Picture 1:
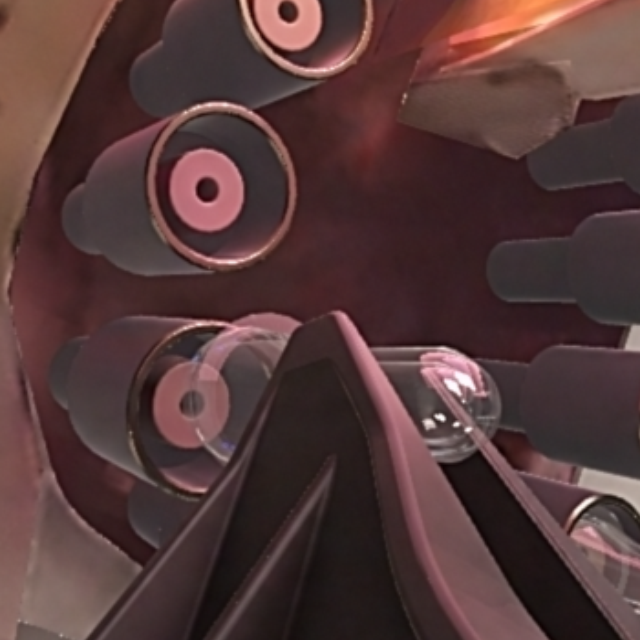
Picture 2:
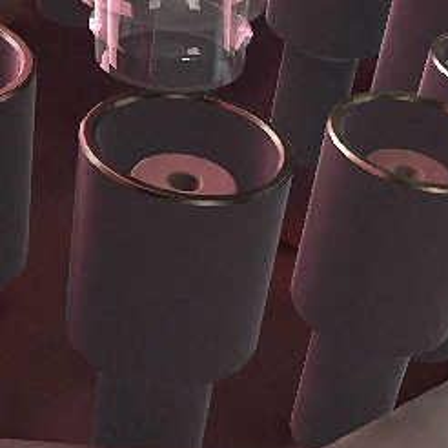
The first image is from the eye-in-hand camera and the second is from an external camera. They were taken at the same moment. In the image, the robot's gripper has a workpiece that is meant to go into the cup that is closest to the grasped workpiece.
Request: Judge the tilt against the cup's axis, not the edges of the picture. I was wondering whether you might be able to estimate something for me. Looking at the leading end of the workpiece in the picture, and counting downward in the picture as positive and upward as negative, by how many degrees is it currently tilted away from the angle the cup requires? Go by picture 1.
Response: +5°

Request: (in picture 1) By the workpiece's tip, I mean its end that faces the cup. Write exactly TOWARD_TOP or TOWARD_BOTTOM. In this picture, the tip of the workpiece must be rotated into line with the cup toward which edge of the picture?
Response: TOWARD_TOP

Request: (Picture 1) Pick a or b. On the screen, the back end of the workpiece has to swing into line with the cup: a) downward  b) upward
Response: a

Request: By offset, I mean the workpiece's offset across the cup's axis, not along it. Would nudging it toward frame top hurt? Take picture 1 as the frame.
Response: Yes

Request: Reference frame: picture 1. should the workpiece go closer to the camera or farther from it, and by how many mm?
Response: farther from the camera, 3.1 mm

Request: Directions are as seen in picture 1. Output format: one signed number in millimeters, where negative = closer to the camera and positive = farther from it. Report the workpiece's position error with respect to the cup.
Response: -3.1
